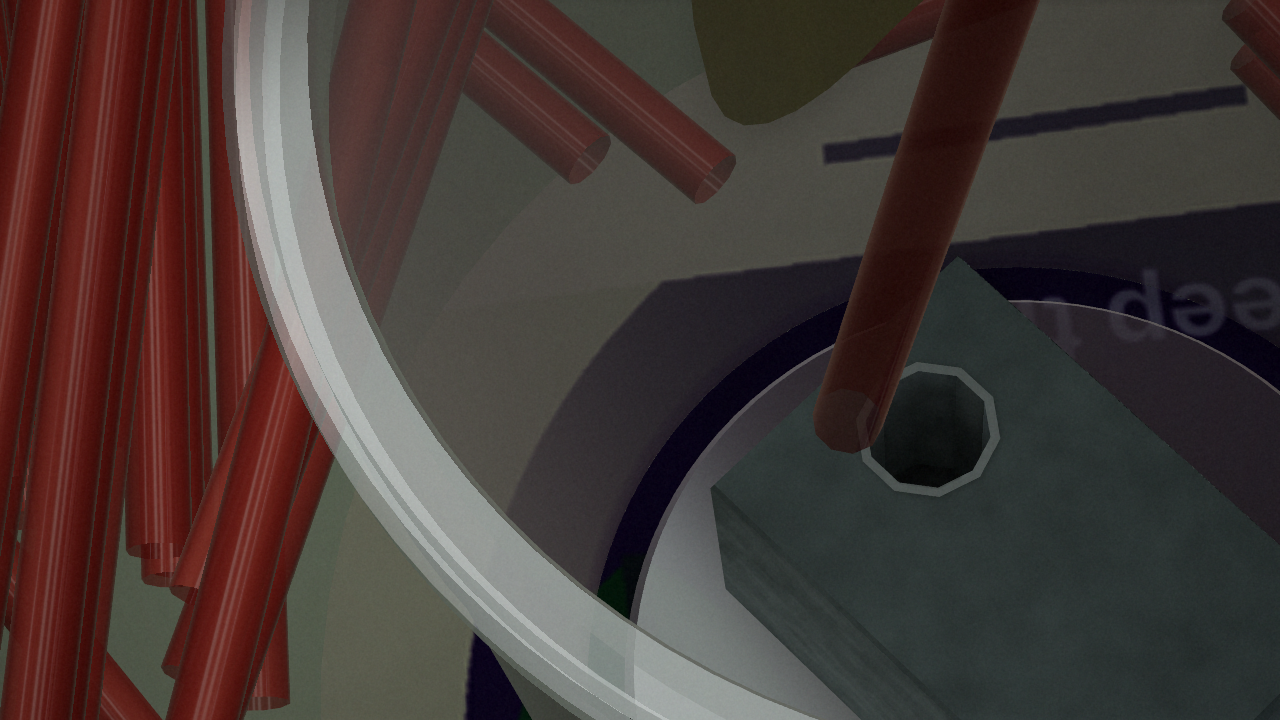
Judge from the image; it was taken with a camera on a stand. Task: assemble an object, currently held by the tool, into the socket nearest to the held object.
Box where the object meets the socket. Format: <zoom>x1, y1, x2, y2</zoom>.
<zoom>550, 160, 1070, 680</zoom>
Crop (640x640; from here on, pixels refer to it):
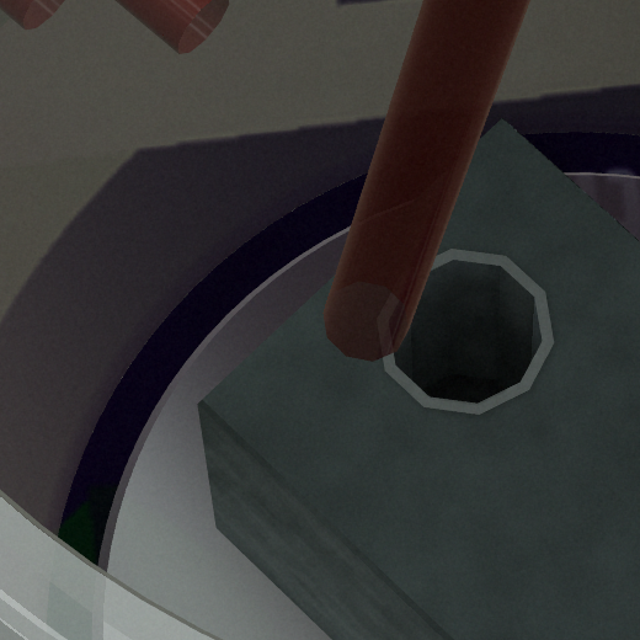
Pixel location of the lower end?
(365, 321)
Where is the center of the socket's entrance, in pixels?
(465, 331)
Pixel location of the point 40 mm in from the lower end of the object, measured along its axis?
(461, 44)
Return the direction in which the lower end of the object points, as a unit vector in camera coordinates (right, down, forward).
[-0.08, 0.40, 0.91]
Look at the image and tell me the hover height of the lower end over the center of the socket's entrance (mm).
1.8 mm
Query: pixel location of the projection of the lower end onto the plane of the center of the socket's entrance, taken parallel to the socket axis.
(366, 331)
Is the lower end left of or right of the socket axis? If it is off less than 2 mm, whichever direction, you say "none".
Left
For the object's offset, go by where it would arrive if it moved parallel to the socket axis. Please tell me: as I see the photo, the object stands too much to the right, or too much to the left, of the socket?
Too much to the left
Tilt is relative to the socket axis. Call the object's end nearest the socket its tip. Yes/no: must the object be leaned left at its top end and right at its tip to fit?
yes
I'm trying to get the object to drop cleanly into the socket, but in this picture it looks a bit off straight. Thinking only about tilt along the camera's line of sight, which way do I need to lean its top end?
Toward the camera
